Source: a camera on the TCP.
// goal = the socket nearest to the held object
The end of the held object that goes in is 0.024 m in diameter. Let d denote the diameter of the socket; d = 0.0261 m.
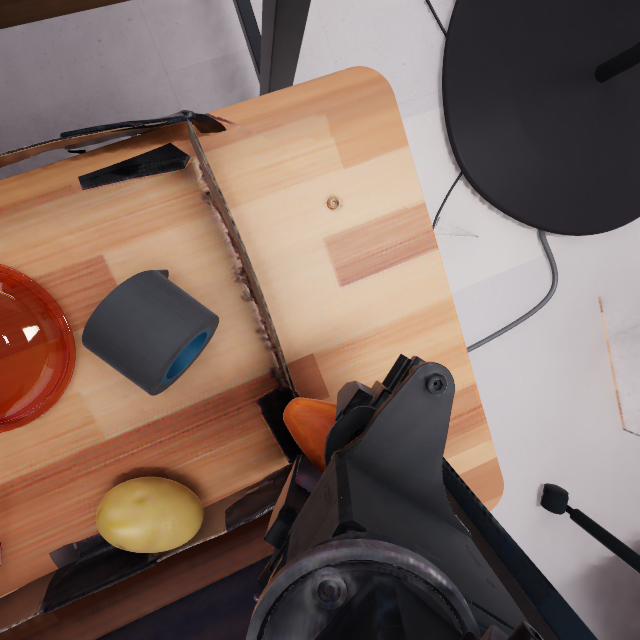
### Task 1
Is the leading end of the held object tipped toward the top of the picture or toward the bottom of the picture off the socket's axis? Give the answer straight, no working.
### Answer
Down

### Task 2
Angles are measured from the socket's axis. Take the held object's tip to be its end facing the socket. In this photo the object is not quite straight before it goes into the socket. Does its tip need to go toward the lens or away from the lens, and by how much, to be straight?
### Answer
Toward the lens, 3.0°

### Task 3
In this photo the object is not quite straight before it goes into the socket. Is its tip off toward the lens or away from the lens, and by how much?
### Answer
Away from the lens, 3.0°

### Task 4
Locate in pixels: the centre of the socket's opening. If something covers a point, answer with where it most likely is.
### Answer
[187, 355]

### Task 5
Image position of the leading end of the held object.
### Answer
[286, 405]

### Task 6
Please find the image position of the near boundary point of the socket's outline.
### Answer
[181, 352]

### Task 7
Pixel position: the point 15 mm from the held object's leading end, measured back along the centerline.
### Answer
[313, 424]

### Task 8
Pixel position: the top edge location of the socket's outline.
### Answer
[206, 332]

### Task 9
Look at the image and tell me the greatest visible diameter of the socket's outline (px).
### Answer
60

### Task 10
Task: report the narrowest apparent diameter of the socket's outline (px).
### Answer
12

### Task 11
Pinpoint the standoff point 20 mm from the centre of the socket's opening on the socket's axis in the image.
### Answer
[223, 381]

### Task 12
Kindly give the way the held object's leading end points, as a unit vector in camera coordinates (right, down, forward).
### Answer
[-0.83, -0.55, 0.02]

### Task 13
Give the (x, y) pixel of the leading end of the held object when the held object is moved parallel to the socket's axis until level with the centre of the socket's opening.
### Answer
[199, 341]
